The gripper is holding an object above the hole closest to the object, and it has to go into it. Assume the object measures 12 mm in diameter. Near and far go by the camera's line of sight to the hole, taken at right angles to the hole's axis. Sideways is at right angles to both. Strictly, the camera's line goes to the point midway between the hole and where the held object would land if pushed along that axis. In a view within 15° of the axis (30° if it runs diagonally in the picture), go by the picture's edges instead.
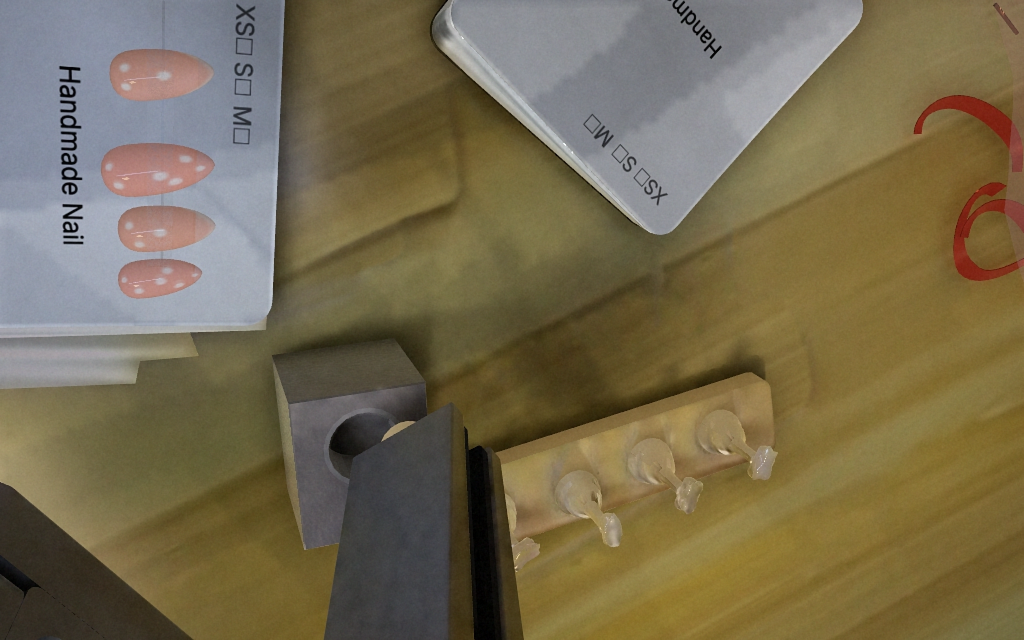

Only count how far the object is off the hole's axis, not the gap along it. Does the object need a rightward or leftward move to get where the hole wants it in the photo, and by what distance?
Leftward, 7 mm
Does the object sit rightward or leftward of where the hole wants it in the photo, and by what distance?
Rightward, 7 mm
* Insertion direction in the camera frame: [-0.32, -0.28, 0.91]
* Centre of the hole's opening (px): [365, 447]
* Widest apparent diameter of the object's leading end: 60 px
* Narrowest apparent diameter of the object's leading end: 51 px
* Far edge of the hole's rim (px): [381, 476]
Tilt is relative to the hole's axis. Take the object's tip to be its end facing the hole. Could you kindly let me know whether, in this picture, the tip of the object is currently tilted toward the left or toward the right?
The tip is tilted toward the left.
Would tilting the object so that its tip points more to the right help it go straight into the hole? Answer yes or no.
yes
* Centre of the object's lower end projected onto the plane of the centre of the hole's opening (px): [395, 431]
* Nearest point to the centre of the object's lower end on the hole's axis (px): [374, 466]
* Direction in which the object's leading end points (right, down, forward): [-0.50, -0.18, 0.85]
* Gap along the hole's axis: 10 mm
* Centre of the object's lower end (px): [406, 449]
